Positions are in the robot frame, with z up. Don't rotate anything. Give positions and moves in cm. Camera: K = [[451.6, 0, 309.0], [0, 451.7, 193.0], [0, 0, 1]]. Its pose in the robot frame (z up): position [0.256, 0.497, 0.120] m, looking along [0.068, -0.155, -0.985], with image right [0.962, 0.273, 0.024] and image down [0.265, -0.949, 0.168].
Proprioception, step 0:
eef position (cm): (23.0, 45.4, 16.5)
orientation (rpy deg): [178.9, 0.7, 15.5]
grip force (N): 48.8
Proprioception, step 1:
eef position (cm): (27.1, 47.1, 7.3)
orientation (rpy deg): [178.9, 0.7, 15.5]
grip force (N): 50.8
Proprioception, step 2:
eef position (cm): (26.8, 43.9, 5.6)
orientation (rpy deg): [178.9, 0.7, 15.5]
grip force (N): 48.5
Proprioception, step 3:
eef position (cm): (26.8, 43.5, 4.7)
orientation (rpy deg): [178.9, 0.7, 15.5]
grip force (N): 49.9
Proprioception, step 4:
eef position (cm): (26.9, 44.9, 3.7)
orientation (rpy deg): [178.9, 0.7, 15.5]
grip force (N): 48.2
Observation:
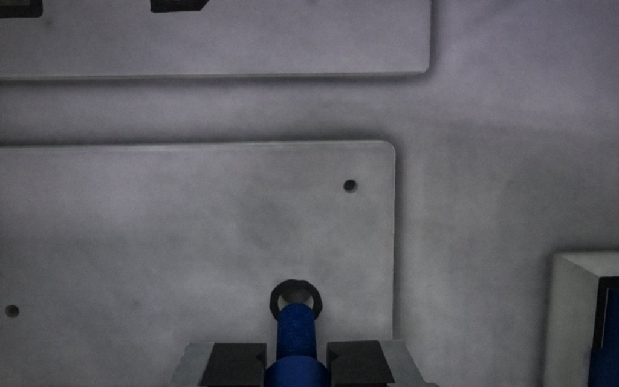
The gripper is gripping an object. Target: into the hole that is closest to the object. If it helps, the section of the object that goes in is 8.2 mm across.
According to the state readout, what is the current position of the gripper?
(26.9, 44.9, 3.7)
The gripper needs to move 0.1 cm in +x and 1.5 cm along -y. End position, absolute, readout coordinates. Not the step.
(27.0, 43.4, 3.7)
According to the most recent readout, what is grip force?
48.2 N
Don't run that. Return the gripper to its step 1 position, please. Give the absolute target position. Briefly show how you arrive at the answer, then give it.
Now at (26.9, 44.9, 3.7)
Move by (0.2, 2.2, 3.6)
x: 26.9 + 0.2 = 27.1
y: 44.9 + 2.2 = 47.1
z: 3.7 + 3.6 = 7.3
So: (27.1, 47.1, 7.3)
